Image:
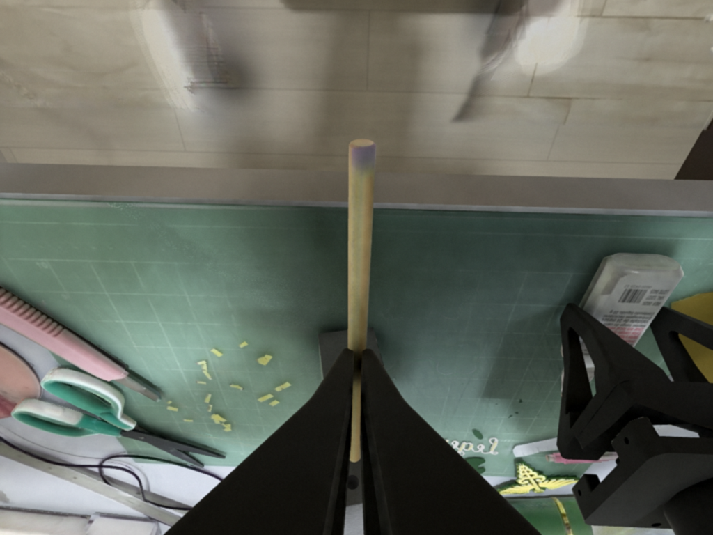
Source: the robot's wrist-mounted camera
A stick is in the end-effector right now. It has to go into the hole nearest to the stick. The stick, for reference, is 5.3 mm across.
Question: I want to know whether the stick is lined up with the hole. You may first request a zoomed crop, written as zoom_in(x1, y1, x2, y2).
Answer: zoom_in(290, 410, 410, 530)
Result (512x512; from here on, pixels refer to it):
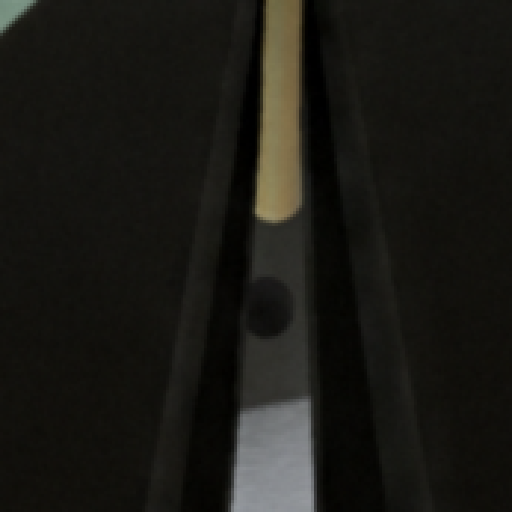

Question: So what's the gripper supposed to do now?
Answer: Move the stick 0.6 mm left and 1.9 mm farther from the camera. Then slide it straight in.
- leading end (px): (274, 195)
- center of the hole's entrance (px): (266, 307)
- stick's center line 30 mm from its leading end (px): (279, 20)
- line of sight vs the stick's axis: 25°
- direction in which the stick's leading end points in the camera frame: [-0.02, 0.79, 0.61]
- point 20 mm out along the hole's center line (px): (267, 219)
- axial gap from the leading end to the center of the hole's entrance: 29.2 mm
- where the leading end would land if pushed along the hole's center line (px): (272, 326)
